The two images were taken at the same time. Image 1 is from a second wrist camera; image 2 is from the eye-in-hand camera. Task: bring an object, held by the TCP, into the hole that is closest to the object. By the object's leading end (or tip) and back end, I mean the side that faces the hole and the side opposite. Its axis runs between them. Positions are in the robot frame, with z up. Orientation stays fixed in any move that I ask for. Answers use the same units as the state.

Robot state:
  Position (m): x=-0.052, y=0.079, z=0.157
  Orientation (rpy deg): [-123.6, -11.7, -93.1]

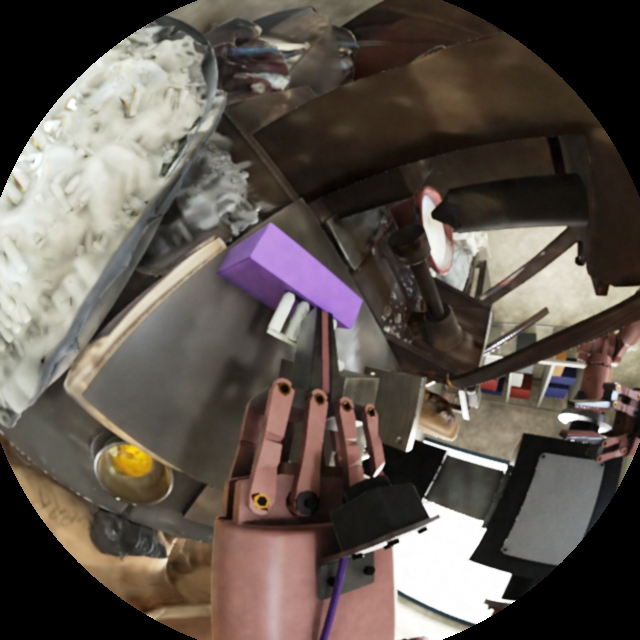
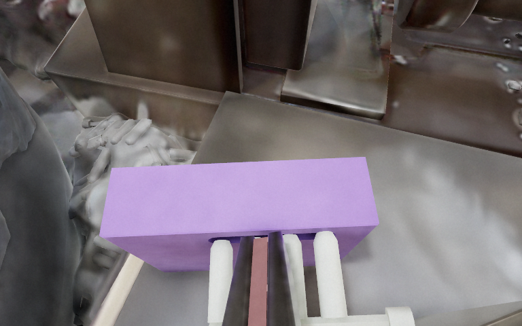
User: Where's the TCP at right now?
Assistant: x=-0.052, y=0.079, z=0.157
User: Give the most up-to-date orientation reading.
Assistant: [-123.6, -11.7, -93.1]
